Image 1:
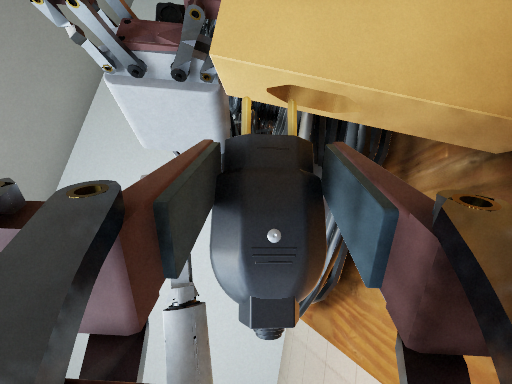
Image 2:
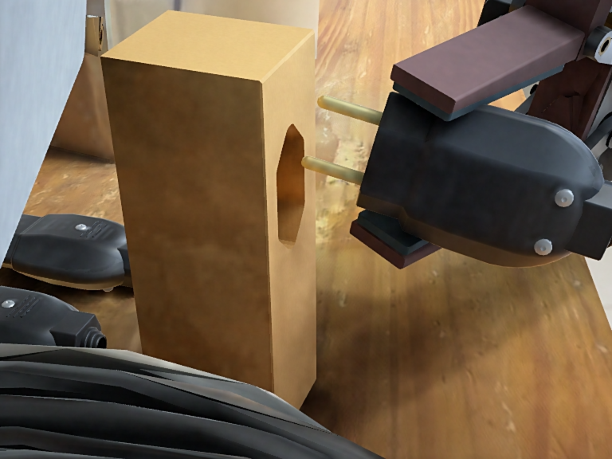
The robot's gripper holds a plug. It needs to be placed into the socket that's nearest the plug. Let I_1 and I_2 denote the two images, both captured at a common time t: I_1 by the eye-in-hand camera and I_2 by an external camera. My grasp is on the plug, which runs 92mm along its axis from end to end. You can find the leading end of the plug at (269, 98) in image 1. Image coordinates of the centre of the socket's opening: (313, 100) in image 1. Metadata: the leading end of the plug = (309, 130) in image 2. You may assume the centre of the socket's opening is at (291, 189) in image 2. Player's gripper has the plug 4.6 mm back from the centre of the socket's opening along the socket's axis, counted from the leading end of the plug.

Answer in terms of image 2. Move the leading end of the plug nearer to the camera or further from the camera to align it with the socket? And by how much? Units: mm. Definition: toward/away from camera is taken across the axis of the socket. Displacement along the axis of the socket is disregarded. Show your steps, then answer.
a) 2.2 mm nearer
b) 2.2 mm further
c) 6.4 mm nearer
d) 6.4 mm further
Image 2: leading end at (309, 130), socket at (291, 189)
Image 1: leading end at (269, 98), socket at (313, 100)
Let g be the gap along the axis, d the offset away from image 2's camera, and s the offset downward in image 2
s ≈ -17.4 mm
In image 2 it looks 2.0 mm out along the axis: 0.94 g + 0.33 d + 0.01 s = 2.0
In image 1 it looks 2.5 mm out along the axis: 0.94 g - 0.29 d + 0.21 s = 2.5
Solving: g = 4.6 mm, d = -6.4 mm
Final answer: d
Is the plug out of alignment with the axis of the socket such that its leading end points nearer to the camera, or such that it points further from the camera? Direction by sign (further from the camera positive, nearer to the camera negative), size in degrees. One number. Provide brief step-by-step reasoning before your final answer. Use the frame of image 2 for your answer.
If it were straight, the plug would be seen about 71° from end-on
It's seen about 84° from end-on
Its tail end leans 84 - 71 = 13° further from the camera, so its leading end points nearer to the camera
Final answer: -13
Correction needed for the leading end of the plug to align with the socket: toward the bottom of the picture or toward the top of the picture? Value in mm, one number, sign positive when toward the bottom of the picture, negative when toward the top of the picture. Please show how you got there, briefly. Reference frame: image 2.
Leading end at (309, 130), socket at (291, 189)
Gap along the axis ≈ 4.6 mm
Pushed straight in, it lands at (294, 128)
Its miss has a component of 60.7 px toward the top of the picture
Scale that way ≈ 3.49 px/mm
Offset = 60.7 / 3.49 = 17.4 mm
Final answer: 17.4
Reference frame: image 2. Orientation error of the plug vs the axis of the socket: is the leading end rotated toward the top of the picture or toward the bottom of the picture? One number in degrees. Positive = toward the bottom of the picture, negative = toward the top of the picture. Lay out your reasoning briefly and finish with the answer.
Leading end at (309, 130)
50 mm back along its center line: (481, 183)
If it were straight, that would be at (486, 160)
The difference has a component of 22.5 px toward the bottom of the picture
At about 3.7 px/mm, that's 22.5 / 3.7 = 6.1 mm
Its tail end leans asin(6.1 / 50) = 7° that way, so its leading end points toward the top of the picture
Final answer: -7
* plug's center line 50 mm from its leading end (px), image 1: (269, 220)
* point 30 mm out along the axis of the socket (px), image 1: (297, 169)
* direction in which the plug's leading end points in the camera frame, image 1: [0.01, -0.99, 0.13]
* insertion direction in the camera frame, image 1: [0.23, -0.97, -0.01]
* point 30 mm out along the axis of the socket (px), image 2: (390, 208)
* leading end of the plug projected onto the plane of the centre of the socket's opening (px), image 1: (272, 87)
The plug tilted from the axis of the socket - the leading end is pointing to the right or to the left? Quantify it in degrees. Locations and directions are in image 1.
left, 13 degrees
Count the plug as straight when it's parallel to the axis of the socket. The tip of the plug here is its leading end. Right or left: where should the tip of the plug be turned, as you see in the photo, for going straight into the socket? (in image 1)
right
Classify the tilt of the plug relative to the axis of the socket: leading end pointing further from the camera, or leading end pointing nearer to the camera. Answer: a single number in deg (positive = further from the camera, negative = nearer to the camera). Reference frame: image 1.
8
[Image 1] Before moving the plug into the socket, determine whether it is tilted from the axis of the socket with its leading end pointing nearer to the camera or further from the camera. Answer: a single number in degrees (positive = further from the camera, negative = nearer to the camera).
8
